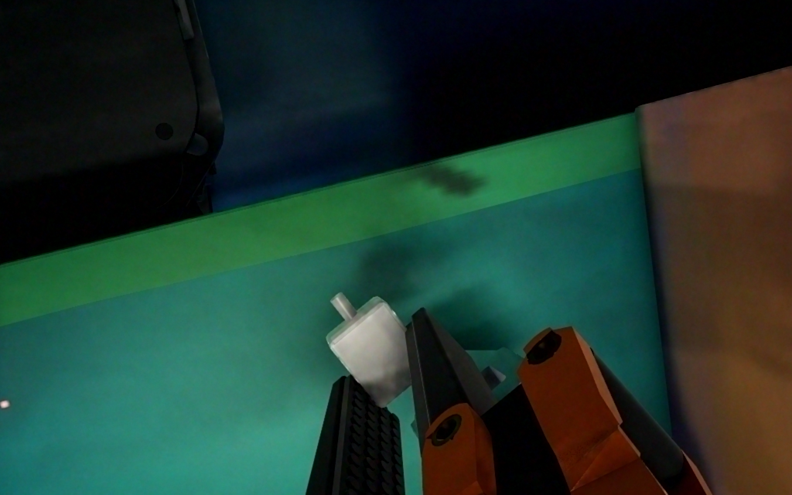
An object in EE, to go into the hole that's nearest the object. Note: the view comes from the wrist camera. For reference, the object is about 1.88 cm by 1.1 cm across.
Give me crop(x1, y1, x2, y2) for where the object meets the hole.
crop(250, 215, 530, 495)
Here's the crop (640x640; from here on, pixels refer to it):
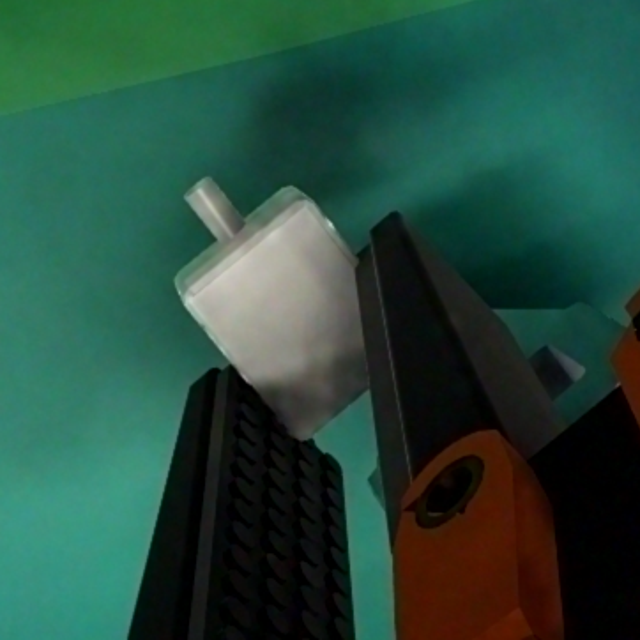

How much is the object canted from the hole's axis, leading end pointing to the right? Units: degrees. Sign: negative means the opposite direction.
0.3

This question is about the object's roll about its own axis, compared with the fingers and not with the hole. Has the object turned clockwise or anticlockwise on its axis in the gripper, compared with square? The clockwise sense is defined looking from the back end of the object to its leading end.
Anticlockwise

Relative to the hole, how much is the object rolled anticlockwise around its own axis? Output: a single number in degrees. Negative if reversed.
0.0

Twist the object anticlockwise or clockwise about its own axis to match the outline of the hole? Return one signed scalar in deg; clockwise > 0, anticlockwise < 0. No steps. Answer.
0.0

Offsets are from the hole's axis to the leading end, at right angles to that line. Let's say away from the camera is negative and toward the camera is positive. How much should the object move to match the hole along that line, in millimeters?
-0.9 mm

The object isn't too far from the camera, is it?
No, it isn't.
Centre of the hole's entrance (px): [500, 412]
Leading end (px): [353, 383]
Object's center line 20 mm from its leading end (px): [252, 256]
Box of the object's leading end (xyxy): [284, 322, 426, 450]
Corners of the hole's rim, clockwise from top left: [417, 451], [547, 342], [588, 370], [448, 489]
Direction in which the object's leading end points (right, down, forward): [0.60, 0.78, 0.17]
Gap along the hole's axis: 15.0 mm
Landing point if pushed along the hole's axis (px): [426, 476]
